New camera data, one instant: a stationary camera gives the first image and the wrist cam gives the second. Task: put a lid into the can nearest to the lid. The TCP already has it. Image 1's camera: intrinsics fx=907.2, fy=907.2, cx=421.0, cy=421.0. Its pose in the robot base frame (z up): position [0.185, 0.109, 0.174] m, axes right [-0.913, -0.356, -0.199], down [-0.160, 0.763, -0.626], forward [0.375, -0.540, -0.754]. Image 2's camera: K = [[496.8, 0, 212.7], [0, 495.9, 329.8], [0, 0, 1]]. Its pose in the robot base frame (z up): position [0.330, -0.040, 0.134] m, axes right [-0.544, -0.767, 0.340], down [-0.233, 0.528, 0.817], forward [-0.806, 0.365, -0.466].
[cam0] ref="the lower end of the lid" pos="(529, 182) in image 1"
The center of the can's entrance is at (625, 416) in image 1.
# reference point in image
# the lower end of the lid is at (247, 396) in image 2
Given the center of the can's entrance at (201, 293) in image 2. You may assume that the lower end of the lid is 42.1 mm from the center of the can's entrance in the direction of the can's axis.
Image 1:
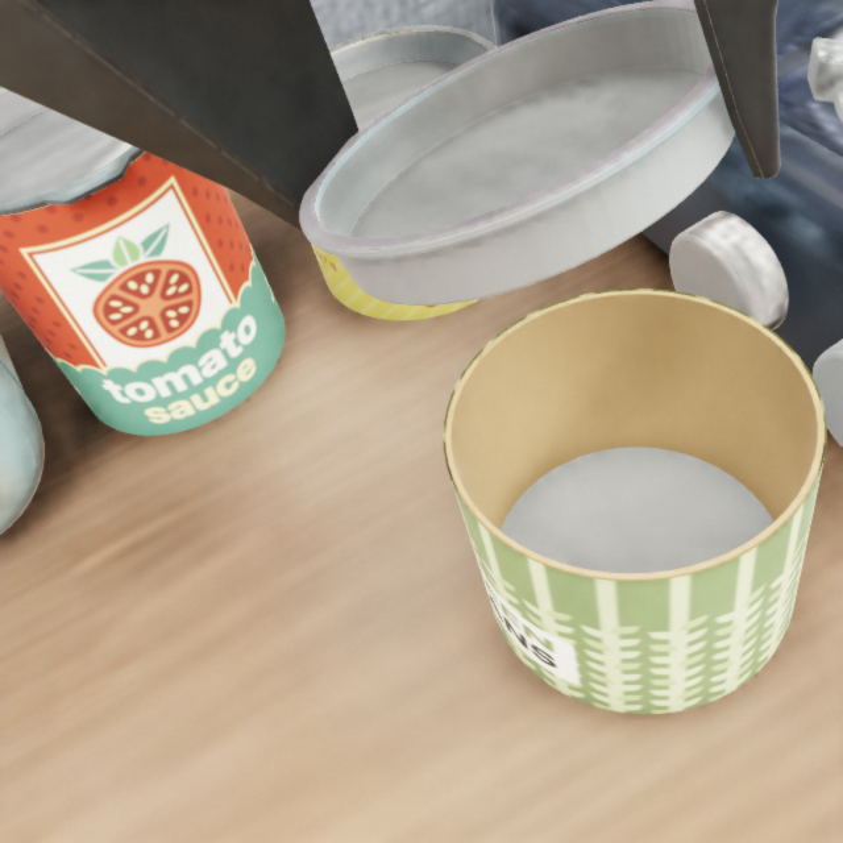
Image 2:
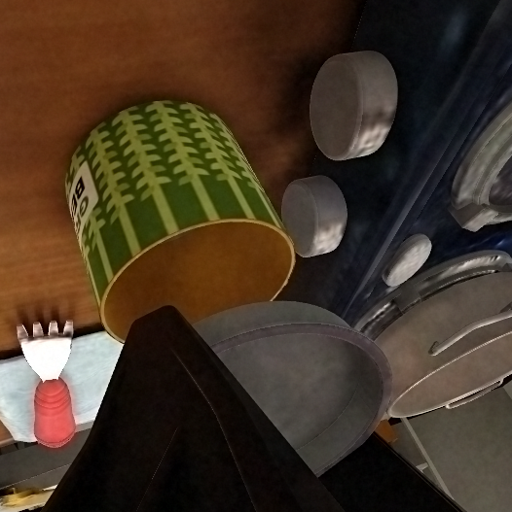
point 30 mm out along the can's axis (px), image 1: (619, 286)
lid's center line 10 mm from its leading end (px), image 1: (504, 120)
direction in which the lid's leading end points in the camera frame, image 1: [0.42, 0.73, 0.54]
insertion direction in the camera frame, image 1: [0.20, 0.63, 0.75]
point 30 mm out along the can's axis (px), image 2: (236, 376)
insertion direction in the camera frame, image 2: [-0.34, -0.82, 0.47]
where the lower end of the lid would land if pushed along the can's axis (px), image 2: (191, 265)
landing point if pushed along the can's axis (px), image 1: (555, 375)
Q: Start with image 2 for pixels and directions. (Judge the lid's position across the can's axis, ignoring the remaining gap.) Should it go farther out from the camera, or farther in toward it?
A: Farther out from the camera, 15.8 mm.
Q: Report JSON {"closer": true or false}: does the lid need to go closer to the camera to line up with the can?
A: {"closer": false}
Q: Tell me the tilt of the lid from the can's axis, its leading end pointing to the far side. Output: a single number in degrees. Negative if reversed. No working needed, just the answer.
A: +18
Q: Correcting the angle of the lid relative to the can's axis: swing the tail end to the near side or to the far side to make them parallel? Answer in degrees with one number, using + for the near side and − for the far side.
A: -18
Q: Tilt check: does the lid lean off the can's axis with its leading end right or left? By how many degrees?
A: right, 1°
